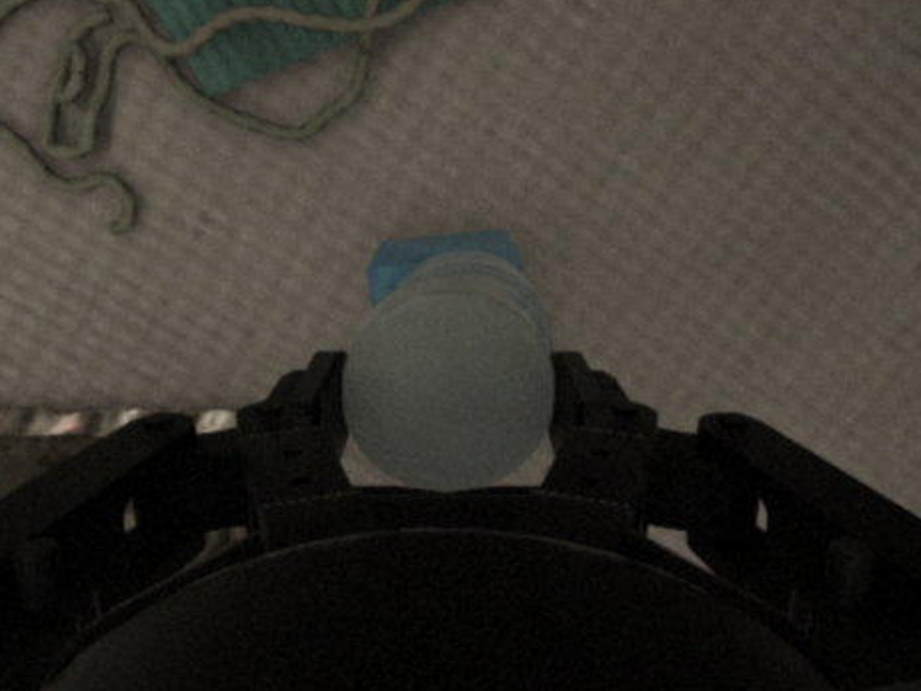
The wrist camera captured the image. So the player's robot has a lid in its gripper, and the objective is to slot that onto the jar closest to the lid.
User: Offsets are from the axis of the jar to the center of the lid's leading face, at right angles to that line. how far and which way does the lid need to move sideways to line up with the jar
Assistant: 5.6 mm right
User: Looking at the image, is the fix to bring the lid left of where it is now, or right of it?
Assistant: The fix is to bring it right.
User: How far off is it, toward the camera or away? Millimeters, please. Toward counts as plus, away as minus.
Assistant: +2.5 mm
